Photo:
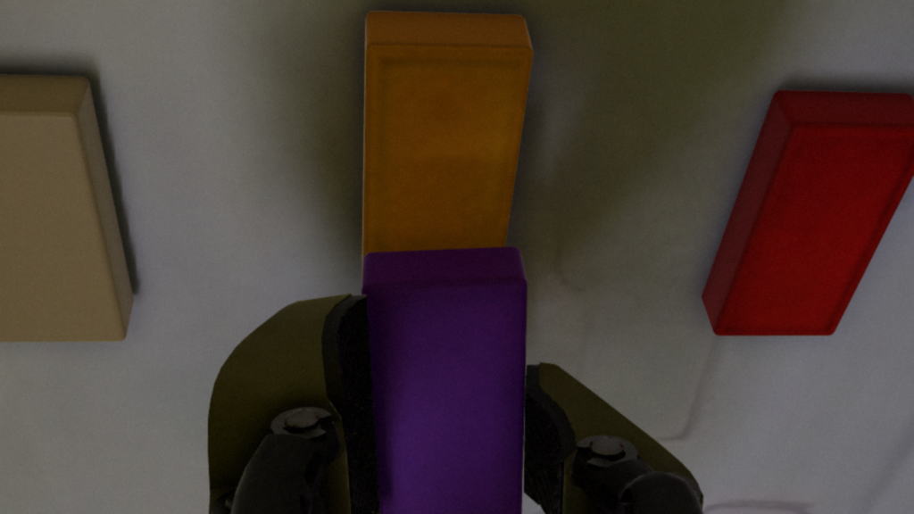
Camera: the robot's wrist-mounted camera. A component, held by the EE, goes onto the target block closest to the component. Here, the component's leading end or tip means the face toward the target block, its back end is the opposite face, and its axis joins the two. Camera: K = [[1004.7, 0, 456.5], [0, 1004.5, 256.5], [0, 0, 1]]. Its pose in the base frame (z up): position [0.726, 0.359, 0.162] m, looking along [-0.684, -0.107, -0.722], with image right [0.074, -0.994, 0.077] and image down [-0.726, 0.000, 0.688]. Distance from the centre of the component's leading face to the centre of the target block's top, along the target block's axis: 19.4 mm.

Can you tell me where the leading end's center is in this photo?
(445, 375)

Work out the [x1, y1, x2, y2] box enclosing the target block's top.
[360, 44, 536, 384]

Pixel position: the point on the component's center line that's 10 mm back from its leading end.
(447, 407)

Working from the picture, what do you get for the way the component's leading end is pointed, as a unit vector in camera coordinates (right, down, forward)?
[-0.06, -0.51, 0.86]

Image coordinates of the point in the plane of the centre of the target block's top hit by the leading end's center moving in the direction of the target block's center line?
(438, 305)

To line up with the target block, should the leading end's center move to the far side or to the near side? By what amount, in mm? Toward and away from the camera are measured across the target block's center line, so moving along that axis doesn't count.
19 mm to the near side

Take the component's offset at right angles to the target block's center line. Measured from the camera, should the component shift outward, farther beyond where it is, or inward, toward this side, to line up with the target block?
Inward

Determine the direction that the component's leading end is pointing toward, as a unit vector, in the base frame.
[-0.22, -0.03, -0.98]

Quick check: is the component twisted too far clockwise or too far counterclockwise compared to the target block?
counterclockwise

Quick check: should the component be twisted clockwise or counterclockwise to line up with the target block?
clockwise

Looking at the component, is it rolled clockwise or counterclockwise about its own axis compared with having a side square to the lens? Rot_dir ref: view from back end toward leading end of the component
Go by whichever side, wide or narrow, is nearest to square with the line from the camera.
Clockwise

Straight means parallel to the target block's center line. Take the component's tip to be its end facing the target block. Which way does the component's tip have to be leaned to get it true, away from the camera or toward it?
Toward

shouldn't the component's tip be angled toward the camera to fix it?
yes

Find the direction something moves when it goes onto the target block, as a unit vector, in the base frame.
[0.00, 0.00, -1.00]

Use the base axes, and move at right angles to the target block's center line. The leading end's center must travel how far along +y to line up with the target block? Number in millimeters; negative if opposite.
2
